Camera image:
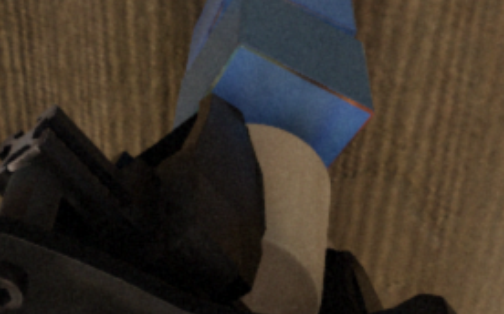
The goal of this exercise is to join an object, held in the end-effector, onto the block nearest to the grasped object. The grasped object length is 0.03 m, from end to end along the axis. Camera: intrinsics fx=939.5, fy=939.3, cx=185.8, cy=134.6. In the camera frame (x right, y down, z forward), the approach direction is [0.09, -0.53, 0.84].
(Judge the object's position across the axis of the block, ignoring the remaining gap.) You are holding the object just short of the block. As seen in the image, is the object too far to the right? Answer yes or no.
No

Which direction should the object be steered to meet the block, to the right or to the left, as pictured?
It should be steered to the right.

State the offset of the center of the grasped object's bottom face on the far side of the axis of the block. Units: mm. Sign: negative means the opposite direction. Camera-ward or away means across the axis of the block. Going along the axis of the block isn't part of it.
+8.5

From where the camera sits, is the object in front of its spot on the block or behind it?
behind

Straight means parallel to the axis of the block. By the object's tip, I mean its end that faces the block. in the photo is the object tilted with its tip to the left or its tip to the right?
right

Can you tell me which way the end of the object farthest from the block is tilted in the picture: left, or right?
Left

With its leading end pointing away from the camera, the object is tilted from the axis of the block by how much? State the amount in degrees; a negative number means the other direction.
-4

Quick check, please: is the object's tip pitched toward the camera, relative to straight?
Yes
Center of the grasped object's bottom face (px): (254, 184)
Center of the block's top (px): (268, 134)
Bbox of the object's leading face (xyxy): [180, 122, 330, 240]
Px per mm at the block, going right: 5.2
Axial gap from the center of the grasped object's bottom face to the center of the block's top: 4.8 mm
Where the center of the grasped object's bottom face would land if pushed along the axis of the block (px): (255, 170)
